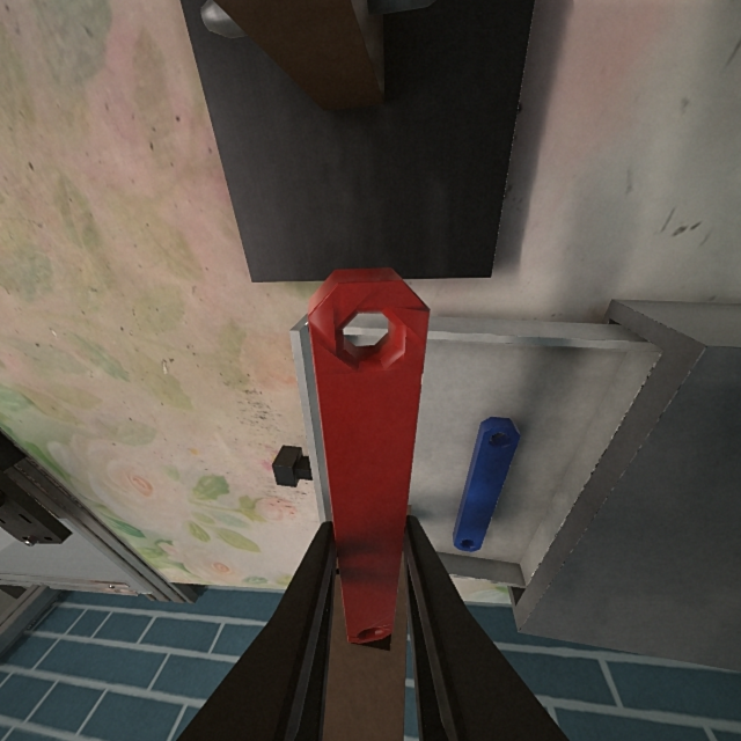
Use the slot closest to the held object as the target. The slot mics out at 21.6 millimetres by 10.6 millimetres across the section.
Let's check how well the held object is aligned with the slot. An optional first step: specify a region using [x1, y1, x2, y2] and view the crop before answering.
[270, 530, 480, 740]
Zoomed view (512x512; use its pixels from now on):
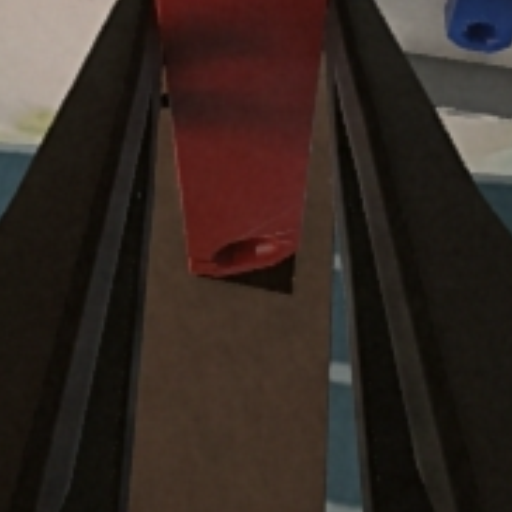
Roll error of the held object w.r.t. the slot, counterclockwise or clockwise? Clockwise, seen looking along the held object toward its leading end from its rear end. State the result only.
Counterclockwise
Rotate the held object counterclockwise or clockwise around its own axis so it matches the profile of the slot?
Clockwise
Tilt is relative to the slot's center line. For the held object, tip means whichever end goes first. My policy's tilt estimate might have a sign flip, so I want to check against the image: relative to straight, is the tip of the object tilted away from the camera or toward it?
The tip is tilted away from the camera.
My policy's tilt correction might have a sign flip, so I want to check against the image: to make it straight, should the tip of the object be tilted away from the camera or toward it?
The tip should be tilted toward the camera.
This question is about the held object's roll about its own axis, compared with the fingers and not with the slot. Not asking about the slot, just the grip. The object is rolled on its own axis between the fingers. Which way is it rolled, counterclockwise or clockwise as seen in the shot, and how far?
Counterclockwise, 8°
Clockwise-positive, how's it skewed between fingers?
-8°
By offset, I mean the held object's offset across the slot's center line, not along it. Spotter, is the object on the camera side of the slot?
Yes
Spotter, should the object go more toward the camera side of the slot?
No
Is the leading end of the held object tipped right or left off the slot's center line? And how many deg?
0 degrees
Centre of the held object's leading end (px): (241, 239)
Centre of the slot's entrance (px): (245, 252)
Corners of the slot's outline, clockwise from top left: (201, 211), (297, 230), (292, 295), (191, 274)
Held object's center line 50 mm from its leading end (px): (240, 116)
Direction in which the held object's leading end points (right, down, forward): [0.00, 0.85, 0.53]
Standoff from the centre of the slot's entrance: 27.3 mm
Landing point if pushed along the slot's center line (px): (242, 292)
